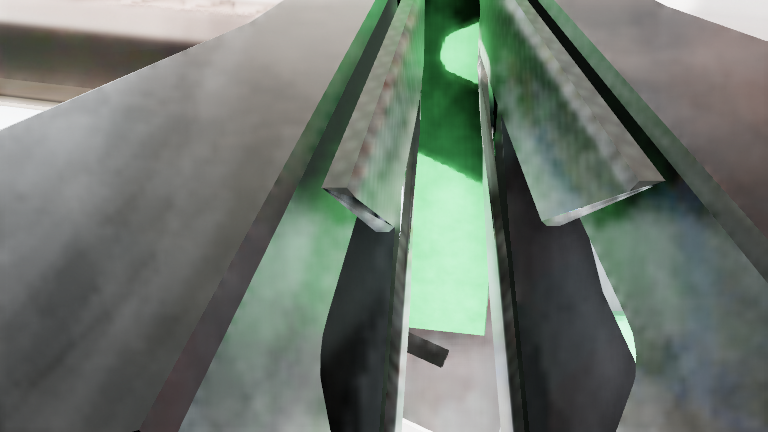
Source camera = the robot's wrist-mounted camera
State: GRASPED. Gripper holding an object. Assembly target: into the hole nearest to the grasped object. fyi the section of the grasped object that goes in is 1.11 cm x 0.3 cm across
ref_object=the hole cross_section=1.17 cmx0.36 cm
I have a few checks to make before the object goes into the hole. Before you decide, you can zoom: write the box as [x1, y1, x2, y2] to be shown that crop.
[270, 10, 680, 420]
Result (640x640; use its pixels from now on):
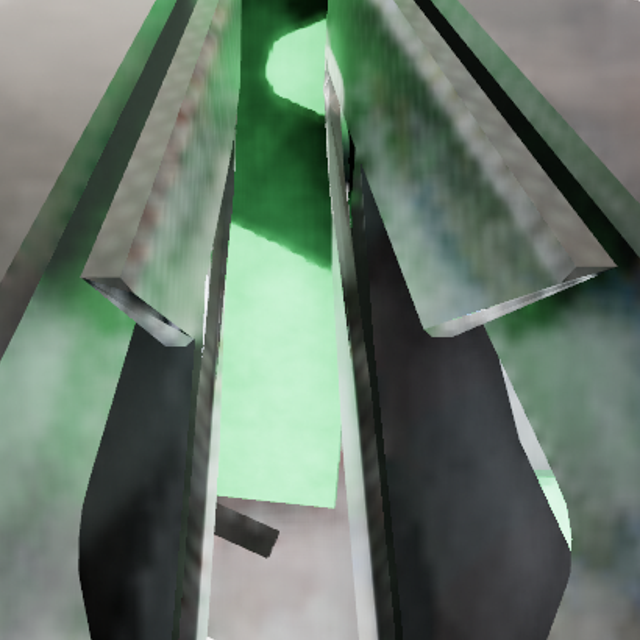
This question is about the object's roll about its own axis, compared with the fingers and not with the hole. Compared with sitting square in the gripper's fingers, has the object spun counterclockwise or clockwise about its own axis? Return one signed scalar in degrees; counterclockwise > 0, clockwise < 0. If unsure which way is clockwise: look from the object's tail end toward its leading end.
-6
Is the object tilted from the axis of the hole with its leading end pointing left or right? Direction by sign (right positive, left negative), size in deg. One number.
13
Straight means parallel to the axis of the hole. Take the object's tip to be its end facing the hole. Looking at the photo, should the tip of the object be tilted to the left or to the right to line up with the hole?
To the left.
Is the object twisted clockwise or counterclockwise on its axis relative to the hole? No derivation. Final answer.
counterclockwise
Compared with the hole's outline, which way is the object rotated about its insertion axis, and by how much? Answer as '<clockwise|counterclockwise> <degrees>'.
counterclockwise 13
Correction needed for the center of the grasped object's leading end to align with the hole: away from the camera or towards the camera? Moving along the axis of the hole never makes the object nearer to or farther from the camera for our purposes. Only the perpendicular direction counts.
away
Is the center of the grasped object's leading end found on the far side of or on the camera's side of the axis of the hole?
camera's side
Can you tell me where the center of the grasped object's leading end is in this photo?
(276,490)
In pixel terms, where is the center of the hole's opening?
(219,520)
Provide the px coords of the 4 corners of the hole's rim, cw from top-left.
(172,482), (280,531), (268,559), (158,509)
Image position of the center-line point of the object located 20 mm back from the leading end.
(280,333)
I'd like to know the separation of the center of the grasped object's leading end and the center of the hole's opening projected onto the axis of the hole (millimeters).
9.6
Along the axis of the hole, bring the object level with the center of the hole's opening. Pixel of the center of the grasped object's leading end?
(252,547)
